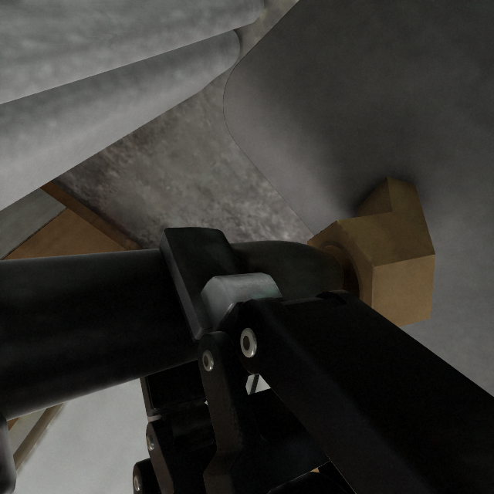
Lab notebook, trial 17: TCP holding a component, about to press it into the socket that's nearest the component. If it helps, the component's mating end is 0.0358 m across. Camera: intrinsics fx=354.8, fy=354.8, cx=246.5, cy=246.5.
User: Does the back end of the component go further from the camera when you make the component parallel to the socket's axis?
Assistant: Yes
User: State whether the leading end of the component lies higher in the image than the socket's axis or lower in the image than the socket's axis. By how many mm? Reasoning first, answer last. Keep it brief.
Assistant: Leading end at (323,275), socket at (335,282)
Gap along the axis ≈ 5.6 mm
Pushed straight in, it lands at (333,273)
Its miss has a component of 9.2 px toward the top of the picture
Scale that way ≈ 2.05 px/mm
Offset = 9.2 / 2.05 = 4.5 mm
Answer: 4.5 mm higher
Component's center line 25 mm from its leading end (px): (287,282)
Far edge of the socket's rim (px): (317,285)
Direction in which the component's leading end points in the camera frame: [0.77, -0.07, 0.64]
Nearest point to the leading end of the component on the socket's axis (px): (325,284)
